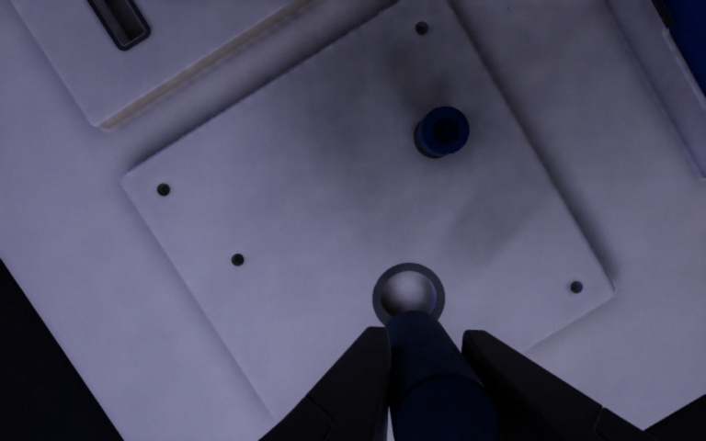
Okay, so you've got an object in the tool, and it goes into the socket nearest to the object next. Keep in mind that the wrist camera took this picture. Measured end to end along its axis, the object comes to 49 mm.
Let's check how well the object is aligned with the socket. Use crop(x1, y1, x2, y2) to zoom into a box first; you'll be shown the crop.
crop(250, 181, 510, 441)
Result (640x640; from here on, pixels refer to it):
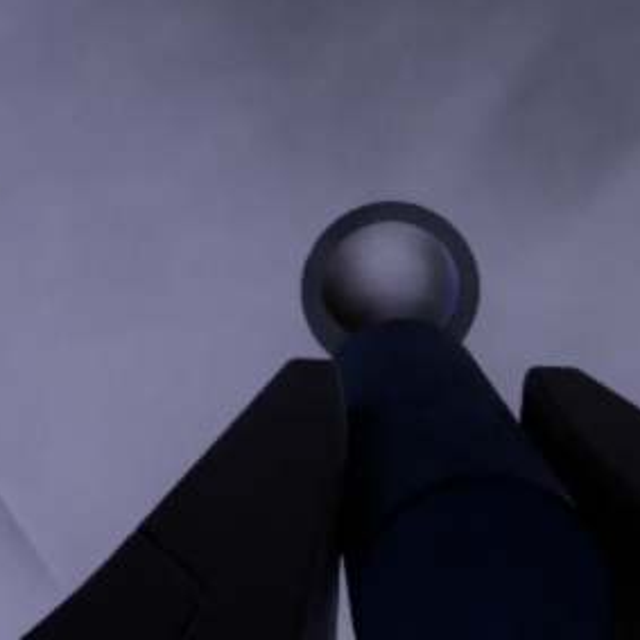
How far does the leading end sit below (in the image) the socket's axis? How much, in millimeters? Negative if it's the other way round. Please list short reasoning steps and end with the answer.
Leading end at (401, 398), socket at (390, 290)
Gap along the axis ≈ 32.4 mm
Pushed straight in, it lands at (368, 317)
Its miss has a component of 27.7 px toward the bottom of the picture
Scale that way ≈ 7.97 px/mm
Offset = 27.7 / 7.97 = 3.5 mm
=> 3.5
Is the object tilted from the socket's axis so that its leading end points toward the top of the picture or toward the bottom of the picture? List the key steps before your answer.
Leading end at (401, 398)
30 mm back along its center line: (442, 500)
If it were straight, that would be at (452, 521)
The difference has a component of 20.0 px toward the top of the picture
At about 12.94 px/mm, that's 20.0 / 12.94 = 1.5 mm
Its rear end leans asin(1.5 / 30) = 3° that way, so its leading end points toward the bottom of the picture
=> down
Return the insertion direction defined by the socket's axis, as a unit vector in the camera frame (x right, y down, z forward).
[-0.01, -0.07, 1.00]
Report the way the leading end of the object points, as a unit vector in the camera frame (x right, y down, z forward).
[0.01, -0.02, 1.00]
